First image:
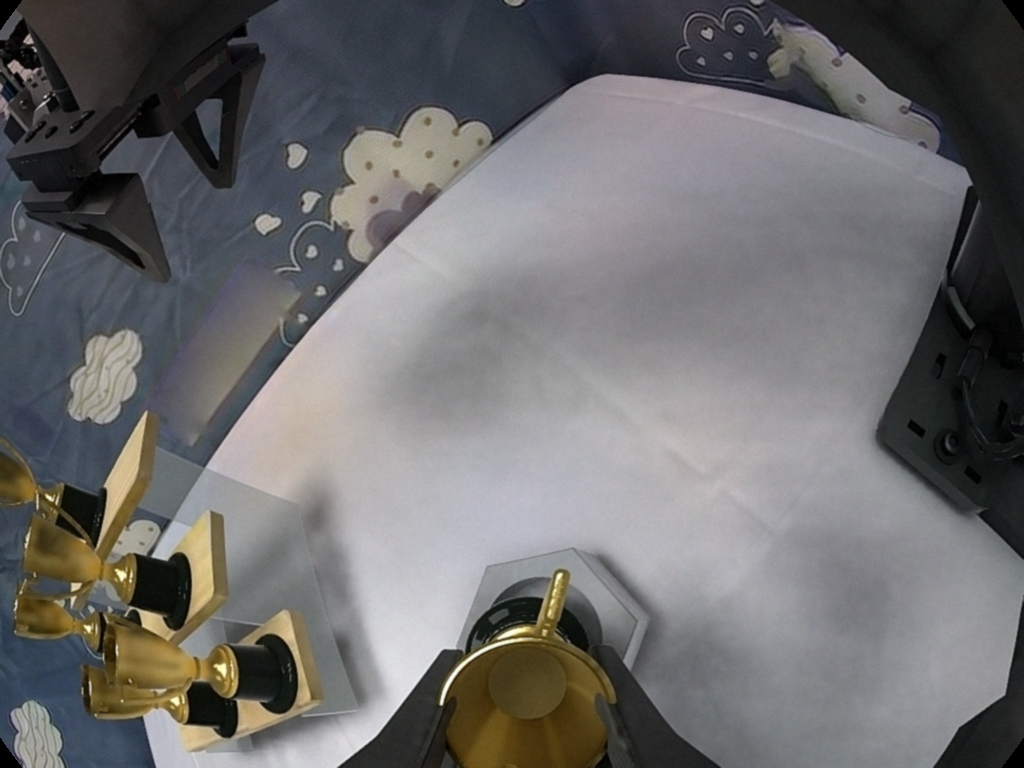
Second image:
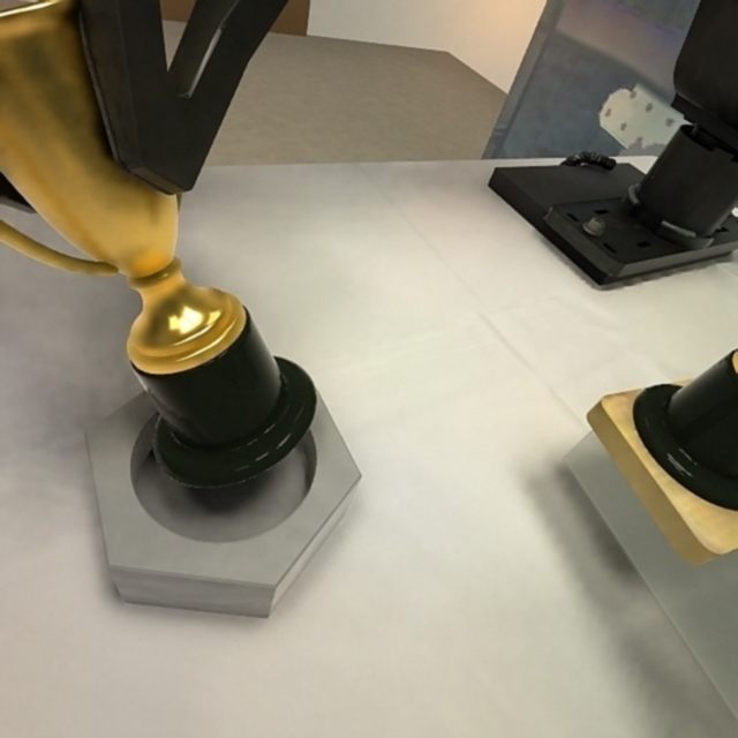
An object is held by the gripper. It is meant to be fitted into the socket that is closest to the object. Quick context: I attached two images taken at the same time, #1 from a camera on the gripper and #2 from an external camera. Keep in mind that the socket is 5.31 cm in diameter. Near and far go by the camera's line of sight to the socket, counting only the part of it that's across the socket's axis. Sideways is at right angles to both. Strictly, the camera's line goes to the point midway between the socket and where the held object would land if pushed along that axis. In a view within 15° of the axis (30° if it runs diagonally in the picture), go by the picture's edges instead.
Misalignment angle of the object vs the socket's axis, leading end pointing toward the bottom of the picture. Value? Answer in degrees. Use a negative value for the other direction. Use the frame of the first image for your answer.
-6.1
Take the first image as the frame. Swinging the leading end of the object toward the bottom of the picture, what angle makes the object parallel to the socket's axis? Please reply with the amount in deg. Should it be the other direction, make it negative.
6.1
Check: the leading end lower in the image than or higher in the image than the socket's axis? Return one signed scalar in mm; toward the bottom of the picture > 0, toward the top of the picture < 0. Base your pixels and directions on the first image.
6.1
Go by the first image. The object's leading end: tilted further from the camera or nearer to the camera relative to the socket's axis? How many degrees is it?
23.9 degrees further
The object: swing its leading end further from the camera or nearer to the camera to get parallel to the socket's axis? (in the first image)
Nearer
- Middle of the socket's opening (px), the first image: (539, 638)
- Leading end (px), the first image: (527, 655)
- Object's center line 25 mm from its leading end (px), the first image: (527, 664)
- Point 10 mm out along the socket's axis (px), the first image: (528, 640)
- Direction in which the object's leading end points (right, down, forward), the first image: [0.04, 0.49, 0.87]
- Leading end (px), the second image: (237, 416)
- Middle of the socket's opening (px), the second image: (228, 454)
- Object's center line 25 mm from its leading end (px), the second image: (200, 352)
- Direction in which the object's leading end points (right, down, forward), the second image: [0.18, 0.72, 0.67]
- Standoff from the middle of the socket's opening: 11.5 mm
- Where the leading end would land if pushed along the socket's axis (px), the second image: (236, 437)
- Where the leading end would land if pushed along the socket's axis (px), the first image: (539, 652)
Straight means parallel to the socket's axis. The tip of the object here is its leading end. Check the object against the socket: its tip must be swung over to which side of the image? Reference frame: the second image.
Left
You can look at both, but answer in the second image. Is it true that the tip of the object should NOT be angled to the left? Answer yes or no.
no
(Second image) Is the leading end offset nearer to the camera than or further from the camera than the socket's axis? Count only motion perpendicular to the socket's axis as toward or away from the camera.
Further
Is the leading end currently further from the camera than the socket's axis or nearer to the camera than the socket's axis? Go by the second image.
Further
